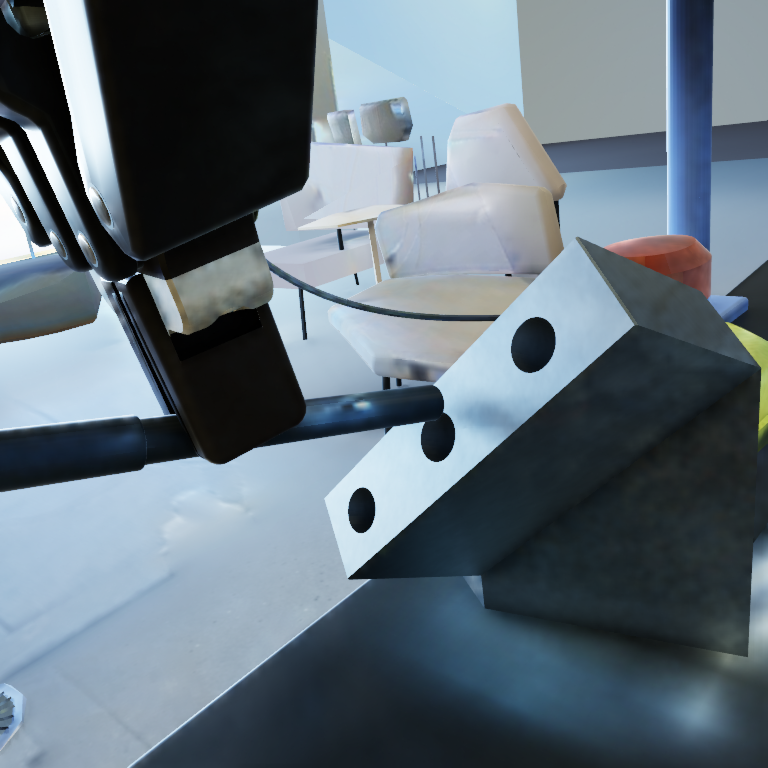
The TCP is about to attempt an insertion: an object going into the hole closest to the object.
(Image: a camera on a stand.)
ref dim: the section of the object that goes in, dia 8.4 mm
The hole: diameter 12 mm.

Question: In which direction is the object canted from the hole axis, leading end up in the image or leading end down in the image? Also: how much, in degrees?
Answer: up, 13°
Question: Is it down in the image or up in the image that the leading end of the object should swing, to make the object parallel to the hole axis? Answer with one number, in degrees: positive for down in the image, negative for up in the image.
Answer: 13
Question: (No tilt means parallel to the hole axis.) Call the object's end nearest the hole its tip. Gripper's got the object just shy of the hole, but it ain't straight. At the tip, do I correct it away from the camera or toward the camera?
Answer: Away
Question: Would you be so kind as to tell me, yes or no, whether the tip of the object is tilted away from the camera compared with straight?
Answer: No
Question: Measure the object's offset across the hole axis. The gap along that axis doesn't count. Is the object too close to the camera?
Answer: Yes.
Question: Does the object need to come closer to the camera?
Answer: No.
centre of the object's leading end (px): (433, 402)
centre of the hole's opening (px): (437, 436)
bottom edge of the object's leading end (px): (433, 420)
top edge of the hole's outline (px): (441, 411)
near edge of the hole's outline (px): (455, 439)
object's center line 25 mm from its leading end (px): (342, 414)
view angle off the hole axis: 47°
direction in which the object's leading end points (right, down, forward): [0.81, -0.09, 0.58]
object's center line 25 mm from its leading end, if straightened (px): (346, 387)
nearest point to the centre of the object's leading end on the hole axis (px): (423, 434)
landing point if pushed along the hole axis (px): (446, 404)
